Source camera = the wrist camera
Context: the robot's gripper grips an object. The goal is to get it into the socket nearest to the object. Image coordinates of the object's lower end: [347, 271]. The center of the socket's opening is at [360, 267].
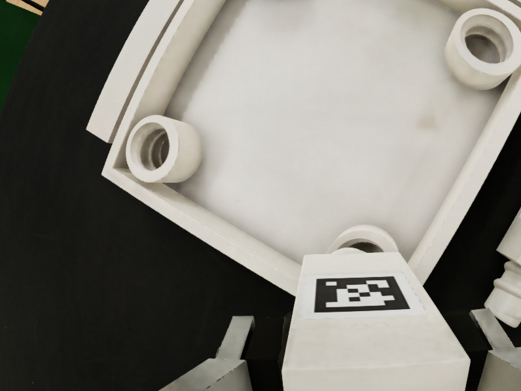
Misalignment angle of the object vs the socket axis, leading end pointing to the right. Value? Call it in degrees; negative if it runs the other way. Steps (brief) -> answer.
Leading end at [347, 271]
50 mm back along its center line: [359, 334]
If it were straight, that would be at [330, 314]
The difference has a component of 28.3 px to the right
At about 3.86 px/mm, that's 28.3 / 3.86 = 7.3 mm
Its back end leans asin(7.3 / 50) = 8° that way, so its leading end points to the left
=> -8
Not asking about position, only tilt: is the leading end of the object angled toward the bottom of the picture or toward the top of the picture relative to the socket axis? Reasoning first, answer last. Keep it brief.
Leading end at [347, 271]
50 mm back along its center line: [359, 334]
If it were straight, that would be at [330, 314]
The difference has a component of 19.8 px toward the bottom of the picture
At about 3.59 px/mm, that's 19.8 / 3.59 = 5.5 mm
Its back end leans asin(5.5 / 50) = 6° that way, so its leading end points toward the top of the picture
=> Up
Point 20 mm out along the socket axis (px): [357, 279]
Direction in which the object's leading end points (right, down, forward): [0.00, -0.28, 0.96]
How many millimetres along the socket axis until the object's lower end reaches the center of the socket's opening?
Unclear from nearly end-on: roughly 1 to 17 mm. A look from the side would help.
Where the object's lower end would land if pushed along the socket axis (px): [349, 267]
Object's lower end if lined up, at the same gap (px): [359, 271]
